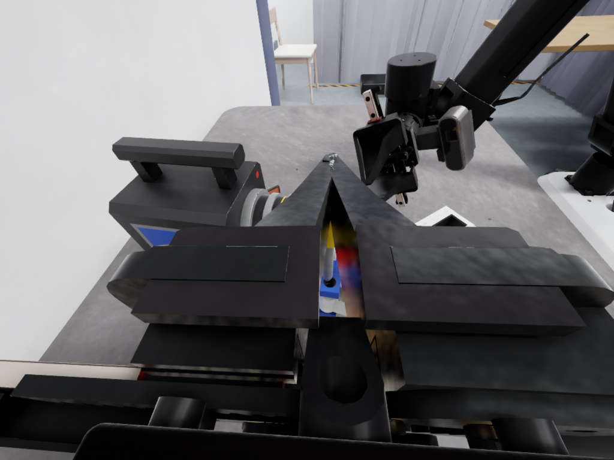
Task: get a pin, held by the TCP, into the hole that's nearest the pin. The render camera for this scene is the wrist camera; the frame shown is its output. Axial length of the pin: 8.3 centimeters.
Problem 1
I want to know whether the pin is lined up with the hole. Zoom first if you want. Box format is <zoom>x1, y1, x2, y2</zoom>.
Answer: <zoom>280, 210, 380, 310</zoom>
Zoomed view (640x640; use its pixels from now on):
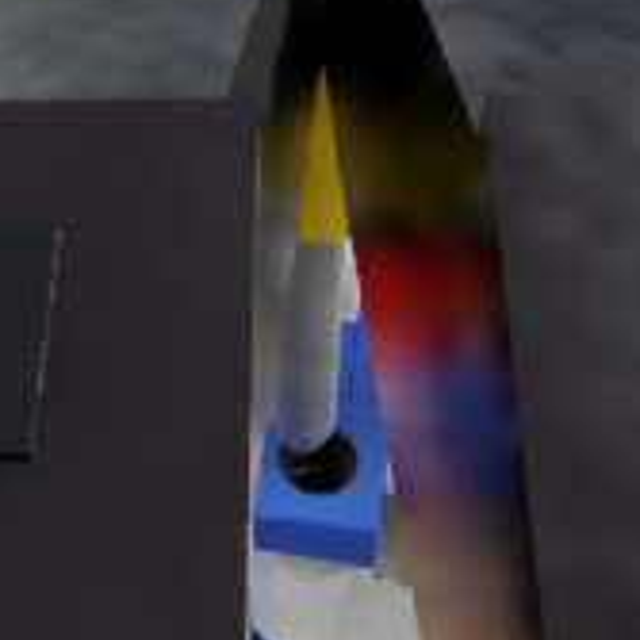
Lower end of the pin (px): x=303, y=438
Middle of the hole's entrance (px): x=318, y=459
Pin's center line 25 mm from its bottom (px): x=305, y=327
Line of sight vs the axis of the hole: 29°
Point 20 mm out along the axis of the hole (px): x=323, y=368
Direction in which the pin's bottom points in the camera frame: [0.06, 0.61, 0.79]
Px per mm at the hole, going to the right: 8.6
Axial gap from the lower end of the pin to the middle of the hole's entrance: 5.3 mm
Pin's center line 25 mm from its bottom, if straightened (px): x=308, y=315
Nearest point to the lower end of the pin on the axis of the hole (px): x=319, y=437
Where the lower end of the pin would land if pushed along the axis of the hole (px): x=302, y=461

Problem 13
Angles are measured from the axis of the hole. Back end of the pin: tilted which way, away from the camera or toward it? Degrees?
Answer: Toward the camera, 3°

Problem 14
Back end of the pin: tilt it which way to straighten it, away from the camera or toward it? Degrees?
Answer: Away from the camera, 3°
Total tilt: 3°
